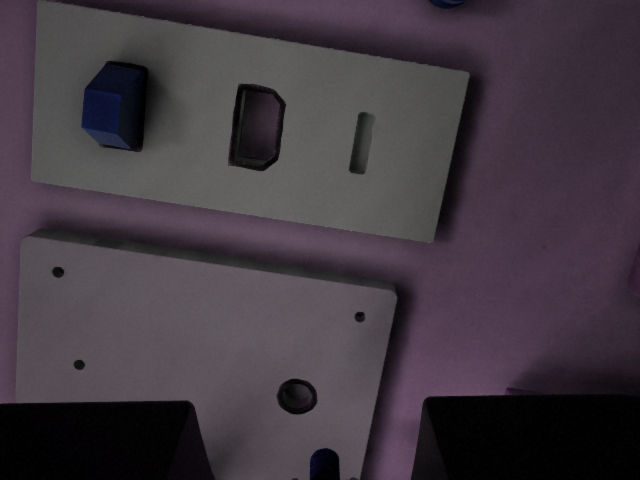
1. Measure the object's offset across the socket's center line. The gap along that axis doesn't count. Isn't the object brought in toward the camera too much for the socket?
No

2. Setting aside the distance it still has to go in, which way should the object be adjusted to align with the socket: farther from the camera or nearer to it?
Nearer

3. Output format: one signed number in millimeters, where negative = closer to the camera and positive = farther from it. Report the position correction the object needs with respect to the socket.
-5

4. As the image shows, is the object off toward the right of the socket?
Yes

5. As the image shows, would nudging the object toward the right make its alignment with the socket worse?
Yes

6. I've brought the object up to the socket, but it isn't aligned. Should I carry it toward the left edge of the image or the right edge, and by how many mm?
The left edge, 8 mm
